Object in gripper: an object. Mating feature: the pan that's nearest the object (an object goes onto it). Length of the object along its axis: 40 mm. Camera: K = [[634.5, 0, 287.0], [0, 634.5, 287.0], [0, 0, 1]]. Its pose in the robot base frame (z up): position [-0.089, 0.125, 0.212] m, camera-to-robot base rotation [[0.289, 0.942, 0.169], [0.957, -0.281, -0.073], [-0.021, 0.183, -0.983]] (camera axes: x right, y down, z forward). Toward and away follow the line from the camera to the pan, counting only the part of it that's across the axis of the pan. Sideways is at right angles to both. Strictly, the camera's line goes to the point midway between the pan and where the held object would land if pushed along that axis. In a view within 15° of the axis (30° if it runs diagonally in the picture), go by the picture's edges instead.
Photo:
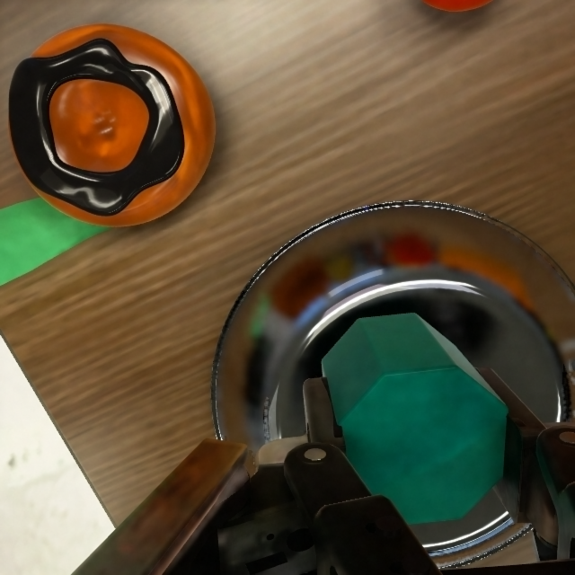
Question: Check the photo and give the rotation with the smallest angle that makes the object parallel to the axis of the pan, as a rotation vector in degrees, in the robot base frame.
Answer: [2, -5, 0]
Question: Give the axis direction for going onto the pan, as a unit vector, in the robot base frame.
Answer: [0.00, 0.00, -1.00]
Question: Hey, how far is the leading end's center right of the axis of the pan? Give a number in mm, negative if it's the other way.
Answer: -1
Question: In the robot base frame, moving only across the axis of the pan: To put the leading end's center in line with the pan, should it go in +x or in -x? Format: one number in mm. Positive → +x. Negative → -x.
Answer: 24
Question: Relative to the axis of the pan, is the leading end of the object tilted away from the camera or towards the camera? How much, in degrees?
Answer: 5° towards
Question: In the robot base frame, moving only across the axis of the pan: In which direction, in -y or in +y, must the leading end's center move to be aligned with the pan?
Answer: +y
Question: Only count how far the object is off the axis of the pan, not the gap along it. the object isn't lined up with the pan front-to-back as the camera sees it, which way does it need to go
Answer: back, away from the camera
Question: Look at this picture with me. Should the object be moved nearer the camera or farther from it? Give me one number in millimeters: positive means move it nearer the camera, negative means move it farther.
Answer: -24 mm
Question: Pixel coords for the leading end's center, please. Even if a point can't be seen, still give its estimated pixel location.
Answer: (389, 378)
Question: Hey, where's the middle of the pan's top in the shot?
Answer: (415, 427)
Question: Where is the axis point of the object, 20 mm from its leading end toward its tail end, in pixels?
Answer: (405, 409)
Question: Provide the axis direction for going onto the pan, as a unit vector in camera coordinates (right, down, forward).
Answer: [0.02, -0.18, 0.98]
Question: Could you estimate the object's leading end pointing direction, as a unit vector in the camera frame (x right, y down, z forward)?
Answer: [-0.03, -0.25, 0.97]
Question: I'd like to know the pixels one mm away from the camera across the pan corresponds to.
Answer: 3.0
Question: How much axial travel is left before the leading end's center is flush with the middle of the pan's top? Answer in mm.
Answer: 17 mm
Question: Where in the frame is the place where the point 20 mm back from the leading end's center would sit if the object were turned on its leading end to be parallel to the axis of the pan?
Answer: (400, 404)
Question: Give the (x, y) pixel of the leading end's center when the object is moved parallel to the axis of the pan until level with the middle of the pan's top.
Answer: (382, 360)
